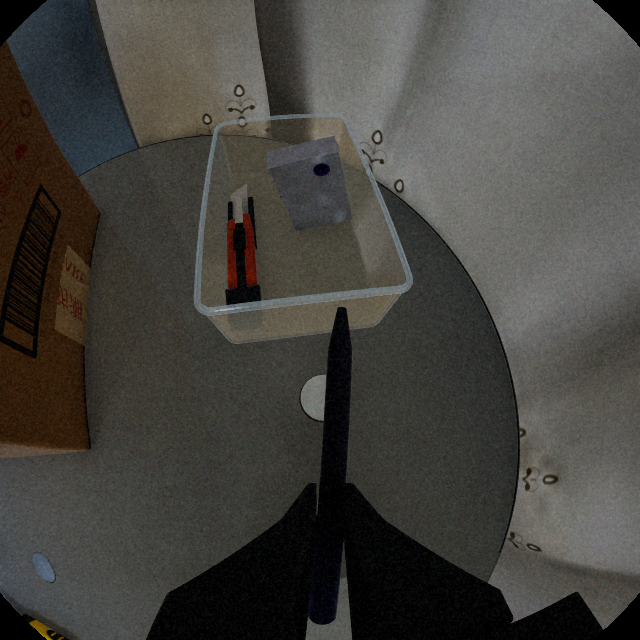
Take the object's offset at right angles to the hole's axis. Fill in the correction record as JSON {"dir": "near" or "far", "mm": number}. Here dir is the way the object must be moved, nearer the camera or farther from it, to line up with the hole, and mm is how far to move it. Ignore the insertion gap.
{"dir": "far", "mm": 1.6}
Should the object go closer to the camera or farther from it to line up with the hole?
Farther
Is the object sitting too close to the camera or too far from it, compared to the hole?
Too close
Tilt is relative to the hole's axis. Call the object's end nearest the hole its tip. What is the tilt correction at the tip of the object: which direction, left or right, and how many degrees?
Left, 9°
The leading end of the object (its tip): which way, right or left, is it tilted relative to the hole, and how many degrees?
Right, 9°
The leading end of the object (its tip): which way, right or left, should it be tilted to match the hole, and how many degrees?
Left, 9°
